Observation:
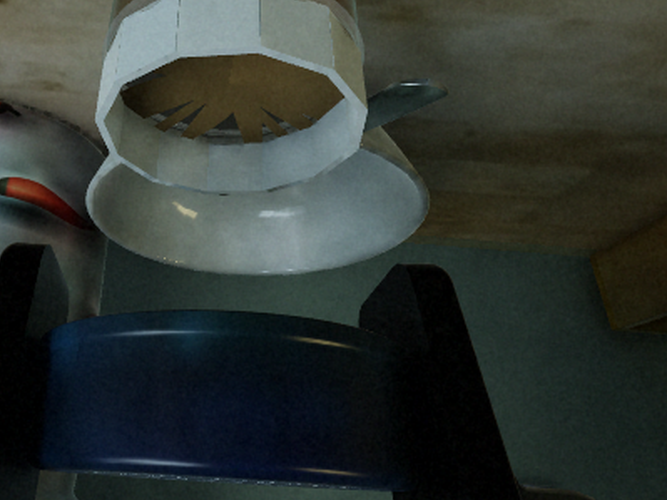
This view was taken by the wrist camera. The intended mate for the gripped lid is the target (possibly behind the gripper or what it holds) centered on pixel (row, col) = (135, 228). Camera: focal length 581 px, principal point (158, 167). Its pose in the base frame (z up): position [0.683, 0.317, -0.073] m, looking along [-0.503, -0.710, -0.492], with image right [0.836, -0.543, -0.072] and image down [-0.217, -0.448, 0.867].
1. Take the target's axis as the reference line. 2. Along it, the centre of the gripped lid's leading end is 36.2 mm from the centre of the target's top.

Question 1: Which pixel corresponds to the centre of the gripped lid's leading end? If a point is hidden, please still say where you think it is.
(216, 356)

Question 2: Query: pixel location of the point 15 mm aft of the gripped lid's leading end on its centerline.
(216, 470)

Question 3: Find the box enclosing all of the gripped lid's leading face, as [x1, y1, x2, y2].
[40, 308, 405, 385]

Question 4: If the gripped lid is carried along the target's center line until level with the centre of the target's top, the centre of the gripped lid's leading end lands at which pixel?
(221, 147)

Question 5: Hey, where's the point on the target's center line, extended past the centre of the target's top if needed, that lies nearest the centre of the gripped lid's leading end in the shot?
(224, 350)

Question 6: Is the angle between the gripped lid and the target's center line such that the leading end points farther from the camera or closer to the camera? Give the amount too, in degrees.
Closer, 1°

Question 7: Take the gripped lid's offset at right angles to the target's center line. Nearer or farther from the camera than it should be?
farther

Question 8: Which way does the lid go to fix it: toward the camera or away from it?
Toward the camera, 4.2 mm.

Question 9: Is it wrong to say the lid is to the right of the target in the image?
Yes

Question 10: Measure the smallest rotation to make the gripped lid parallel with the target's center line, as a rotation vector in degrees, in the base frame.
[-1, 0, 0]

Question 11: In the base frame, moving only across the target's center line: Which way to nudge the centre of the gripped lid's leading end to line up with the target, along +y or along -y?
+y

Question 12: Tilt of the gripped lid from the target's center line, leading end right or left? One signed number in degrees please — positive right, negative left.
-1

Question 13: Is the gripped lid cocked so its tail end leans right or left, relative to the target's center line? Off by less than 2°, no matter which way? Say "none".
none

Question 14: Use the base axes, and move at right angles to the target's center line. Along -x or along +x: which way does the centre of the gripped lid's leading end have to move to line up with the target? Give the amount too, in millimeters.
+x, 3.0 mm

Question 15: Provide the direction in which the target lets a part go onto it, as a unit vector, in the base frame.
[0.00, 0.00, -1.00]
